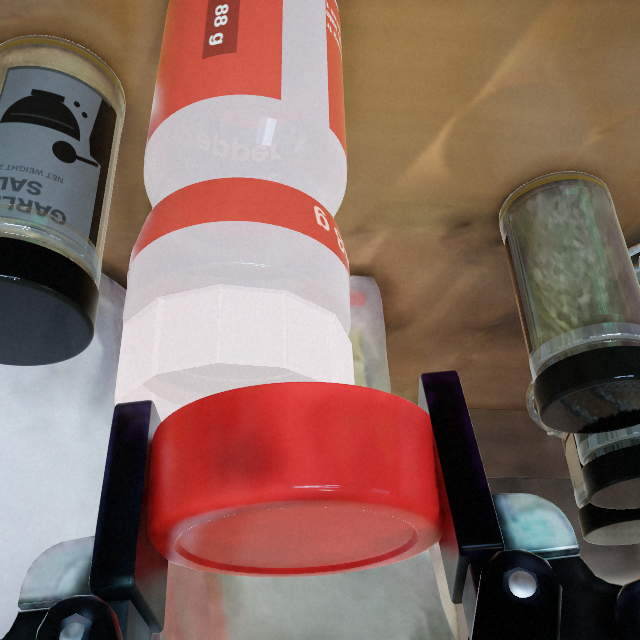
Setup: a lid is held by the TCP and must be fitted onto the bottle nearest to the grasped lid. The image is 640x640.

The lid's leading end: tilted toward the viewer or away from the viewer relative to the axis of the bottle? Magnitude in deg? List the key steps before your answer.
If it were straight, the lid would be seen about 68° from end-on
It's seen about 68° from end-on
Its tail end leans 68 - 68 = 0°
Final answer: 0 degrees
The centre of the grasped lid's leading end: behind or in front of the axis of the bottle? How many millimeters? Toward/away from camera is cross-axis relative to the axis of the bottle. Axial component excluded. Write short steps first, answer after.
Leading end at [296, 444], bottle at [235, 416]
Gap along the axis ≈ 6.9 mm
Pushed straight on, it lands at [295, 411]
Its miss has a component of 4.8 px toward the viewer
Scale that way ≈ 2.08 px/mm
Offset = 4.8 / 2.08 = 2.3 mm
Final answer: In front, 2.3 mm
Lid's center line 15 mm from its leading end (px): [297, 521]
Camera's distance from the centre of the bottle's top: 14.7 cm
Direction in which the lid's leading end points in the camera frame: [-0.04, -0.85, 0.53]
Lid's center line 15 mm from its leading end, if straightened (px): [297, 521]
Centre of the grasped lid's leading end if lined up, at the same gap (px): [234, 449]
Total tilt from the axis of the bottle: 0 degrees
